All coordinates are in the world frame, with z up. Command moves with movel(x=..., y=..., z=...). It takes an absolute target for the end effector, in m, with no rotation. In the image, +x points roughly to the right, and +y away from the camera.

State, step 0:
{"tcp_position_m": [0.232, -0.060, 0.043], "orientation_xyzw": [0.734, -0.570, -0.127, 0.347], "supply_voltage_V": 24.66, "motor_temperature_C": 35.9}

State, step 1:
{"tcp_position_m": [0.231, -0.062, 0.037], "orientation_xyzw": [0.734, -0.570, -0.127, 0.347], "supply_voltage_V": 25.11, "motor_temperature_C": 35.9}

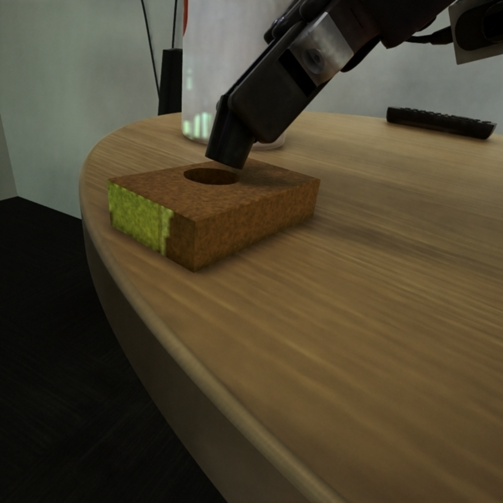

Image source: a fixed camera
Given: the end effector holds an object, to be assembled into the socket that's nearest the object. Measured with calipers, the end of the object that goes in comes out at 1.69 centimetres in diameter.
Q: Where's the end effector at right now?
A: [0.231, -0.062, 0.037]
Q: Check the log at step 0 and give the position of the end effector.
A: [0.232, -0.060, 0.043]
